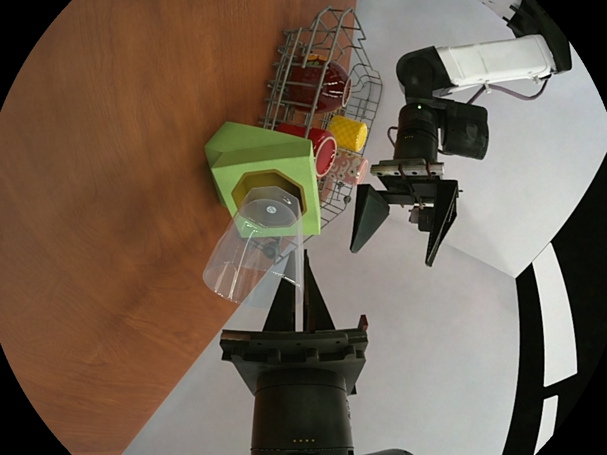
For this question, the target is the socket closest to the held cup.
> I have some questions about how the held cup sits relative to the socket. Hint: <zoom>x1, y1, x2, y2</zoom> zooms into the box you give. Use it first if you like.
<zoom>130, 130, 320, 320</zoom>
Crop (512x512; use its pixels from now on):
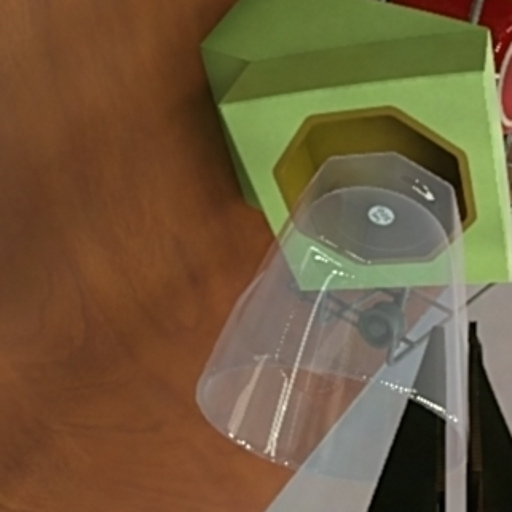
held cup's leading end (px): (381, 211)
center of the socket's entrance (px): (373, 194)
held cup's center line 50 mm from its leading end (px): (356, 318)
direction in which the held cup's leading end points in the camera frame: [0.08, -0.76, 0.64]
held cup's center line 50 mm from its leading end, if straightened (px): (357, 311)
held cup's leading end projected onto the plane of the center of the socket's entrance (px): (385, 196)
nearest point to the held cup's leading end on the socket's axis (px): (369, 209)
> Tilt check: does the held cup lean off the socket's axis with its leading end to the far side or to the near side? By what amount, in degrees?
near side, 4 degrees
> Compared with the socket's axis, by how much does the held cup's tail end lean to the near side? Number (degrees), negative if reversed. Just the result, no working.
-4
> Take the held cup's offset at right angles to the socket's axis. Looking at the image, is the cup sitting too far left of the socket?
No
